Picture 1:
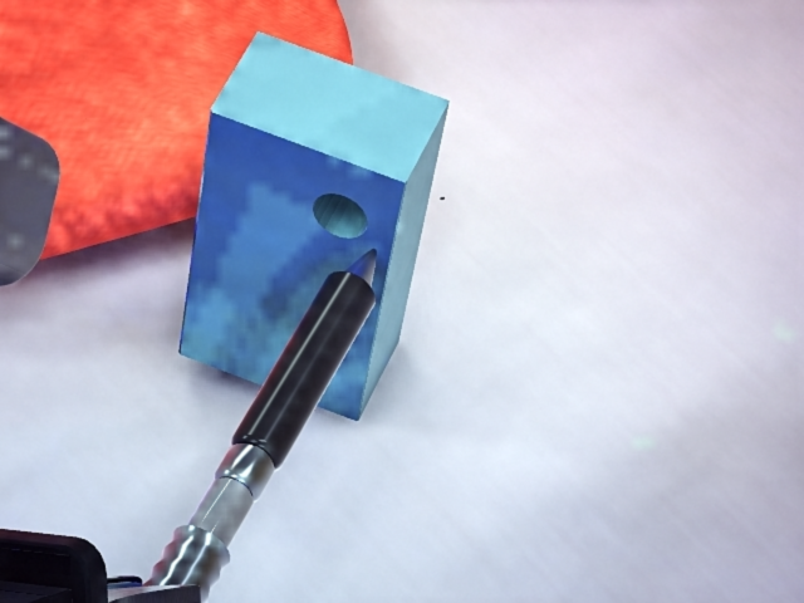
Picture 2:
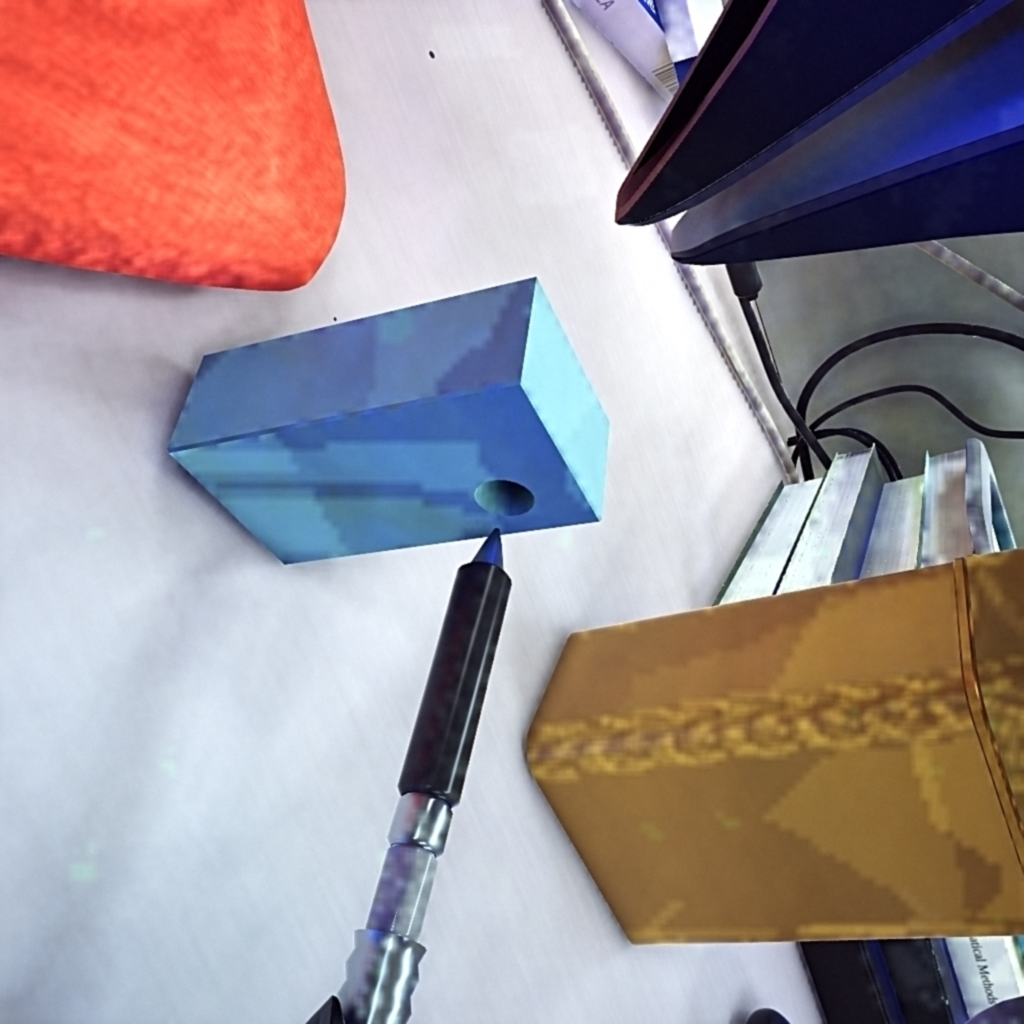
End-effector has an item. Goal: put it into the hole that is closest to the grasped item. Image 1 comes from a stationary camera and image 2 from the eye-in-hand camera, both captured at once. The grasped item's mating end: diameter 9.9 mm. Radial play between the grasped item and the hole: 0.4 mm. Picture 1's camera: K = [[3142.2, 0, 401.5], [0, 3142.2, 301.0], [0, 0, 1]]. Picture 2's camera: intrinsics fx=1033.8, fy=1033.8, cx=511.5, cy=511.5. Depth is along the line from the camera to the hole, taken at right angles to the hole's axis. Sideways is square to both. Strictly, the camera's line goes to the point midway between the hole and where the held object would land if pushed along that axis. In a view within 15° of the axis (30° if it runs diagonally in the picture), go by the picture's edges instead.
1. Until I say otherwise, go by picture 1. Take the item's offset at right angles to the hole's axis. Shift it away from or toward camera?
Toward

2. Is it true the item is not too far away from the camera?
No

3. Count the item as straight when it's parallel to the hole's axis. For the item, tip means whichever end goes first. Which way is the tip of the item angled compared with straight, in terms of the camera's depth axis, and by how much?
Toward the camera, 5°

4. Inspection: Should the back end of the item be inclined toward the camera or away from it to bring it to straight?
The back end should be inclined 5° toward the camera.

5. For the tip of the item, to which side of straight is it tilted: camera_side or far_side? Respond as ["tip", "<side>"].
["tip", "camera_side"]

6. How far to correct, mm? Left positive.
8.5 mm

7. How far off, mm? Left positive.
-8.5 mm

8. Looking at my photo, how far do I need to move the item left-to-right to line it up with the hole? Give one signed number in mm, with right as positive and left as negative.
-8.5 mm

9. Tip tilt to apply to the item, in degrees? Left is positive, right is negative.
+2°

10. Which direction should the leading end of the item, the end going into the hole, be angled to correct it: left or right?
left
